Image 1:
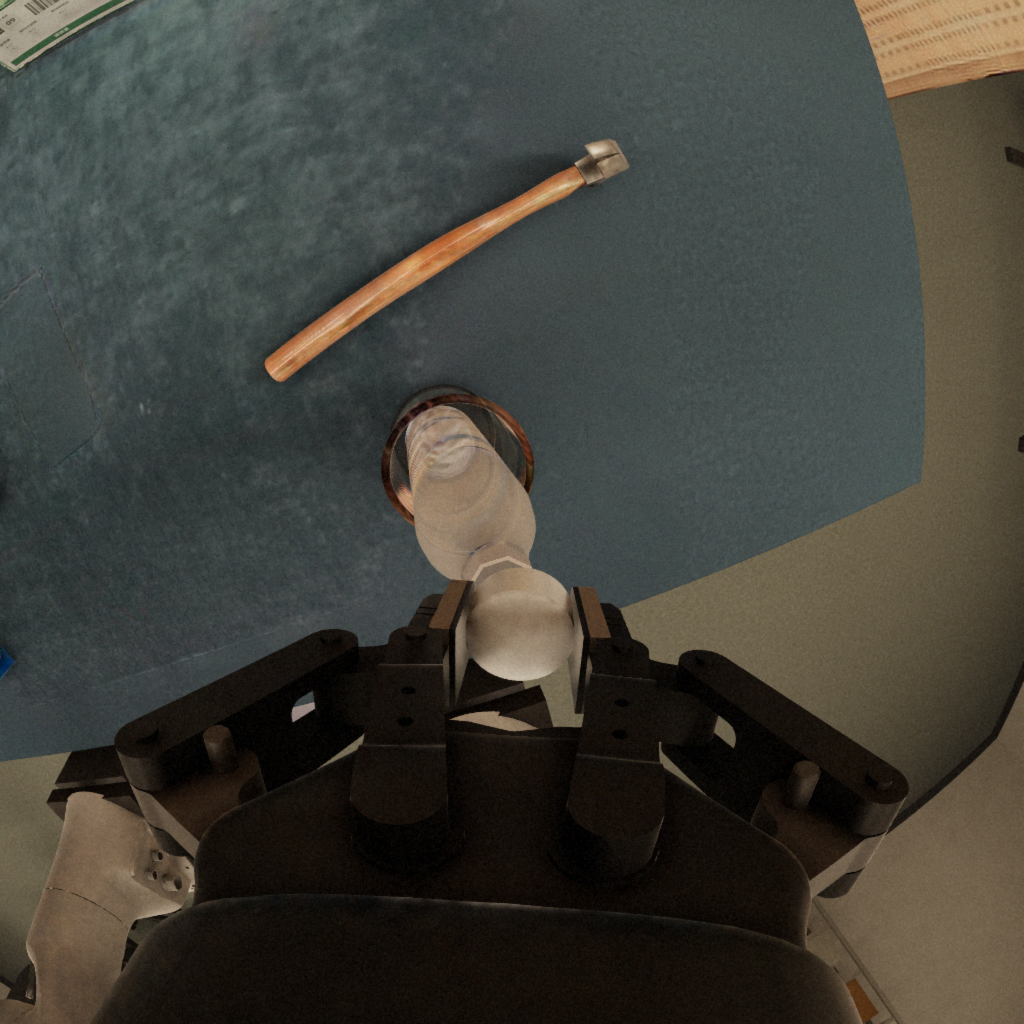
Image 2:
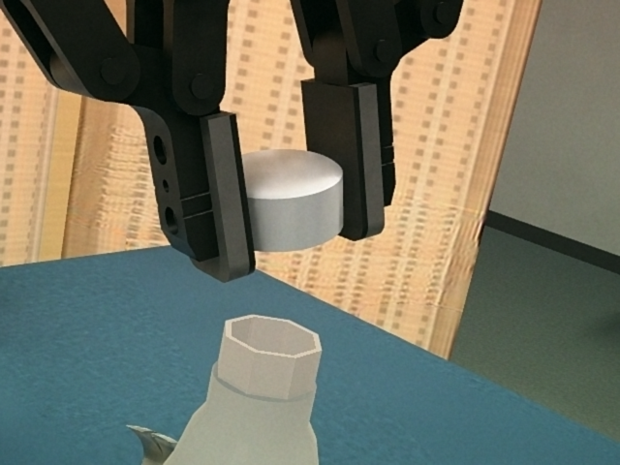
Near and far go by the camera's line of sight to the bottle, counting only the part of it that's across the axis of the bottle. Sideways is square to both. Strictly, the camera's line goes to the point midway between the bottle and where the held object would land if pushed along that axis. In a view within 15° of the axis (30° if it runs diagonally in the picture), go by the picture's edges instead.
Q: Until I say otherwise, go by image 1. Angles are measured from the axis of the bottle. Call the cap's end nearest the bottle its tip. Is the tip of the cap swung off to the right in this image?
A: Yes.

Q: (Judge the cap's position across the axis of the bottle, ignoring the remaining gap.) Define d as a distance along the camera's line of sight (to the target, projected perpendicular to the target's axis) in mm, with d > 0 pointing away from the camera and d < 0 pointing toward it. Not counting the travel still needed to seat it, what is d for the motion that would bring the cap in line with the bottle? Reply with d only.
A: 5.7

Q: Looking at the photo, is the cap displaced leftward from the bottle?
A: No
